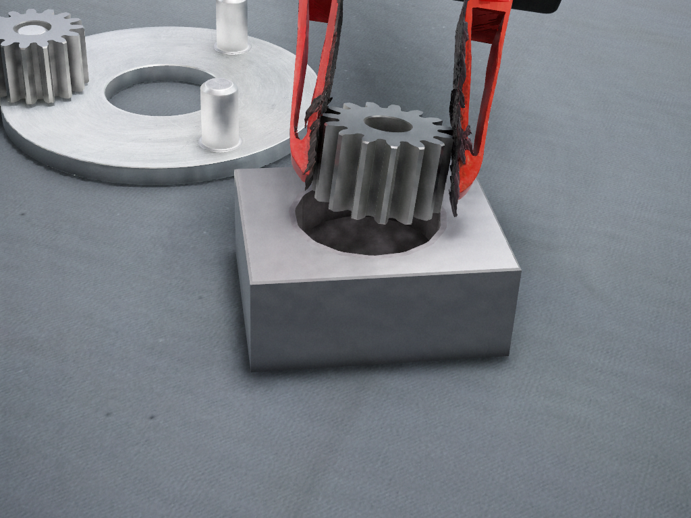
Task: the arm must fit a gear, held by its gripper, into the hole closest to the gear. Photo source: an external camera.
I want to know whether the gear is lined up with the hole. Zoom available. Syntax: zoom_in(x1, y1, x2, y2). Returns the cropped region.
zoom_in(270, 90, 590, 410)
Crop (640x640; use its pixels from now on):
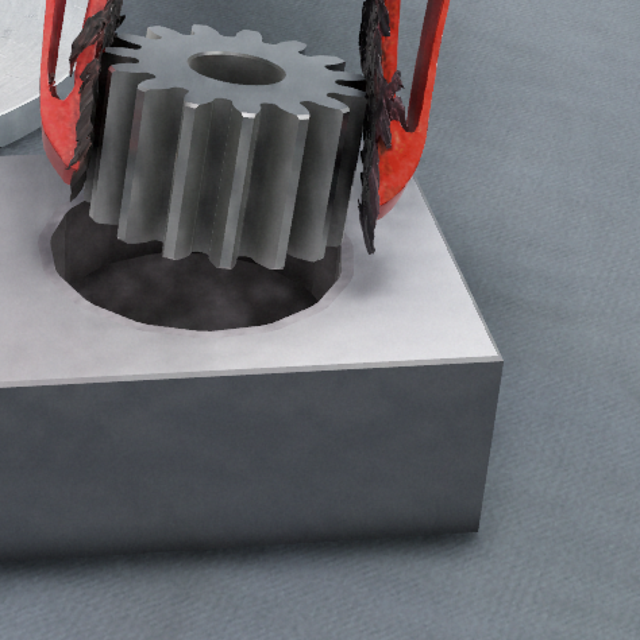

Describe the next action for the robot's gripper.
Tilt the gear's upper end 5 degrees left and 9 degrees closer to the camera, pivoting on its lower end. Move the gear 2.4 mm left and 3.3 mm closer to the camera. Then guide it straight in.

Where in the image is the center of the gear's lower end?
(213,216)

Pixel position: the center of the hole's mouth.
(196,249)

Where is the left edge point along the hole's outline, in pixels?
(50,240)

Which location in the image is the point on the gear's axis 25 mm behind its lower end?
(236,70)

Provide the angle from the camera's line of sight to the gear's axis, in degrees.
68 degrees

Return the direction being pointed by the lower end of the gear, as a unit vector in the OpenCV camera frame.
[-0.13, 0.90, 0.42]

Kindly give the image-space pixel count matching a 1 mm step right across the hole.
6.2

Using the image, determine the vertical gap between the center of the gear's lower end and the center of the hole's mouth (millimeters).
4.4 mm

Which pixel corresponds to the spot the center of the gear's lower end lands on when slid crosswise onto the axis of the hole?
(198,226)

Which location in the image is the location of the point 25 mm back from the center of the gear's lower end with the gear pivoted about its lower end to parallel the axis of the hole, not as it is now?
(222,79)

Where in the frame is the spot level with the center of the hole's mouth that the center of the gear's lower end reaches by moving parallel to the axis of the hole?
(212,239)
